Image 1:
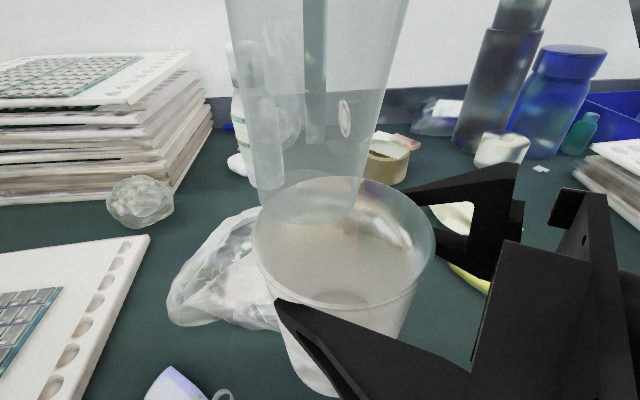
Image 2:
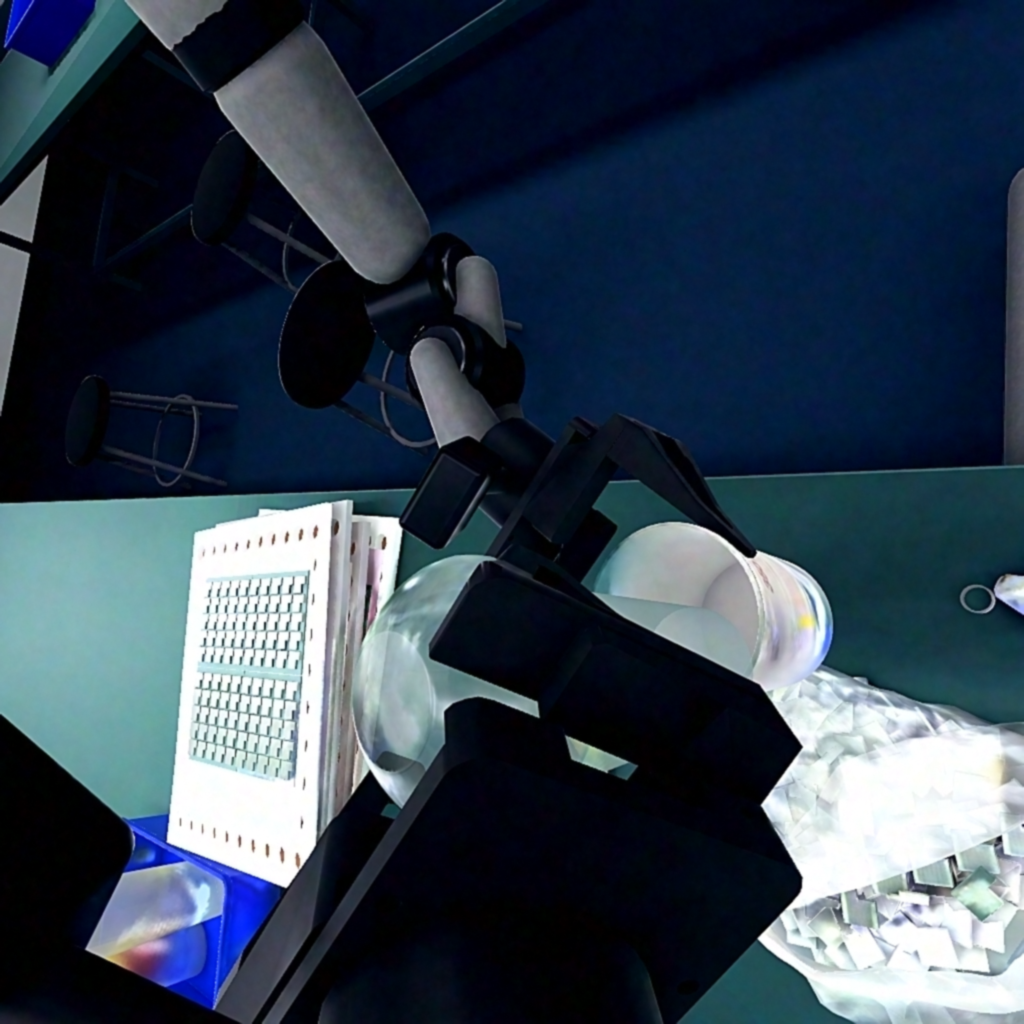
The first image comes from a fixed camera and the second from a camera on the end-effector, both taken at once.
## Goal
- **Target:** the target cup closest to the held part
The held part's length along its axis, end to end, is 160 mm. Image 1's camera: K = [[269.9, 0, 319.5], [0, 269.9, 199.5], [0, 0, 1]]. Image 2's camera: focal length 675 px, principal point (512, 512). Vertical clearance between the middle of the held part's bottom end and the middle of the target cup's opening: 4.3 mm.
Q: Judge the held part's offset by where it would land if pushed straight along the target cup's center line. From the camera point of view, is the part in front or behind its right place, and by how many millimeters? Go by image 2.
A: In front, 14.8 mm

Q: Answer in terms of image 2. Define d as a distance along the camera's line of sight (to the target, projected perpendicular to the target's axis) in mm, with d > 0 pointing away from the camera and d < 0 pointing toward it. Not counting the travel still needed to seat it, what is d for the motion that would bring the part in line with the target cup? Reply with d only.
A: 14.8

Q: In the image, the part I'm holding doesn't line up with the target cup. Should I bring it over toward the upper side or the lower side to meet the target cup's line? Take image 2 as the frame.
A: upper

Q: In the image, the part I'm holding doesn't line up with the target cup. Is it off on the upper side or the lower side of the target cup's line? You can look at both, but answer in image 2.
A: lower

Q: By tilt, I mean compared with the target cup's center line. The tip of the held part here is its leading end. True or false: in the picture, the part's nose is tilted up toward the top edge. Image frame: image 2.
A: True

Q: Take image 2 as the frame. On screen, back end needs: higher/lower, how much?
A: Higher, 2°

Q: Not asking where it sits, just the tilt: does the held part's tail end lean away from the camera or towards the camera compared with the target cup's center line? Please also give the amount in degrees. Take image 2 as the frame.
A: 6 deg away

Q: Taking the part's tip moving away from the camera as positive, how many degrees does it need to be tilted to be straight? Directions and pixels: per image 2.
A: 6°
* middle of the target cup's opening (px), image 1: (341, 225)
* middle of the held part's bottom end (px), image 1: (307, 193)
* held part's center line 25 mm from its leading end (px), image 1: (309, 151)
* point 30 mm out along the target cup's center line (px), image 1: (342, 174)
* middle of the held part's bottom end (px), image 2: (696, 667)
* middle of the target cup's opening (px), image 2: (667, 616)
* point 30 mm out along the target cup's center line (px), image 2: (635, 614)
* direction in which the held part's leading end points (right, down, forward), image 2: [0.71, 0.10, 0.69]
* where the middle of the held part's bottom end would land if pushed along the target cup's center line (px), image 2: (700, 666)
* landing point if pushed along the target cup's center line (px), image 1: (308, 199)

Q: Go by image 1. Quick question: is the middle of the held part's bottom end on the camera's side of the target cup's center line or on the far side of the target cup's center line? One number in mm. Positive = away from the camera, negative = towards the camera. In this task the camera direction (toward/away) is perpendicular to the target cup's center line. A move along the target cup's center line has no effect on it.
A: 20.8
